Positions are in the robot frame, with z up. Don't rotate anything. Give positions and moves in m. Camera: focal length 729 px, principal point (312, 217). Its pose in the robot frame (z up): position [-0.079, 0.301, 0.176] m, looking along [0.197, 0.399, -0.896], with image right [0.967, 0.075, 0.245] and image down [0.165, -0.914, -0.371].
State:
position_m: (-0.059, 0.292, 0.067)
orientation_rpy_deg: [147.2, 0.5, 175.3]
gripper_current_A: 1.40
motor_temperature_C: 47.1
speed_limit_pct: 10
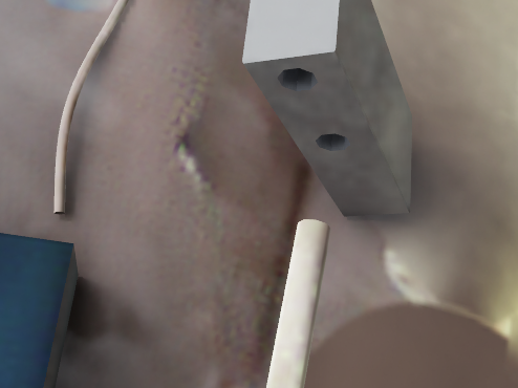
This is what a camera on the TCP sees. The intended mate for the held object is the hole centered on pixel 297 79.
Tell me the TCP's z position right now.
0.067 m

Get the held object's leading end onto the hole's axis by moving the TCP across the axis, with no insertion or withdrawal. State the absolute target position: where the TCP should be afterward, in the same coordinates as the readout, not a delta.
(-0.063, 0.292, 0.058)

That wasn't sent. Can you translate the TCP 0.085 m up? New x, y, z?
(-0.059, 0.292, 0.152)
